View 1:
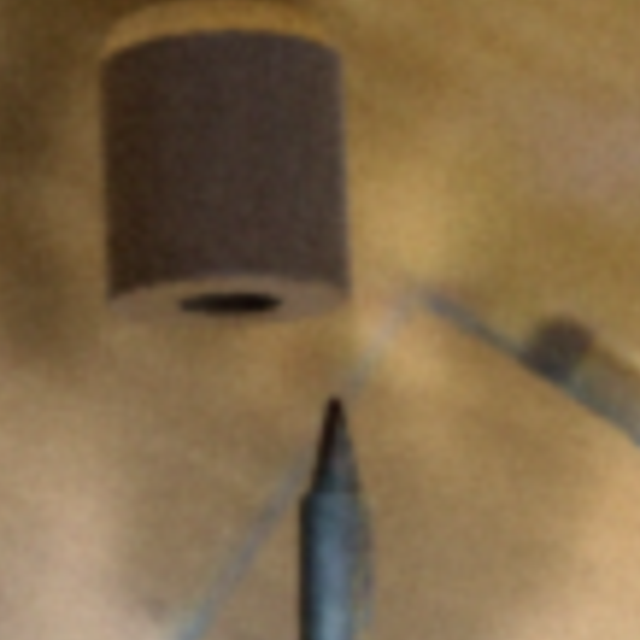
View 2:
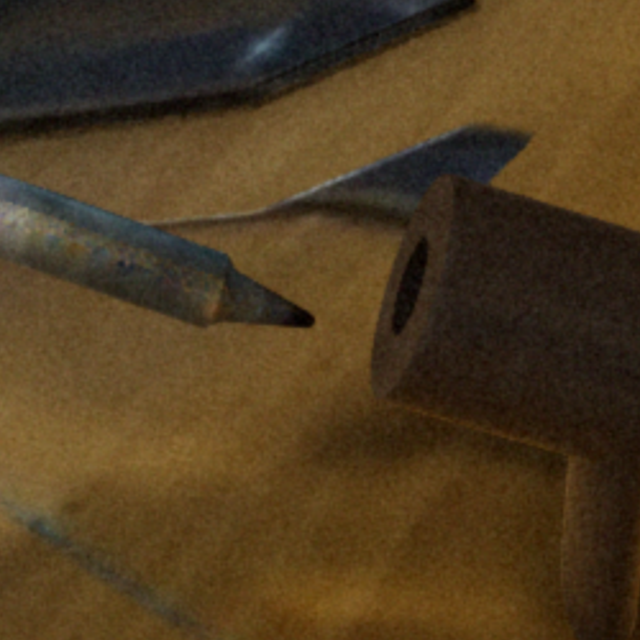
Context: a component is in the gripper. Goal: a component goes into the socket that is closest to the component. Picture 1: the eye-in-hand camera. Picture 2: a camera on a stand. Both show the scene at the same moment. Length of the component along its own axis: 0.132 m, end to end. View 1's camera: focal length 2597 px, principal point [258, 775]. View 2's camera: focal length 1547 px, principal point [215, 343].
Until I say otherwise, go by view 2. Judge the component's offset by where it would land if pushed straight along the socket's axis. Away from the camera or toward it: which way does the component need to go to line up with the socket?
away
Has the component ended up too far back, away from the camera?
No
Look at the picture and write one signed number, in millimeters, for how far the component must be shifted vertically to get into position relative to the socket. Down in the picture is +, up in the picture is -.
-5.5 mm
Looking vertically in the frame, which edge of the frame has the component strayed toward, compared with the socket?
The bottom edge
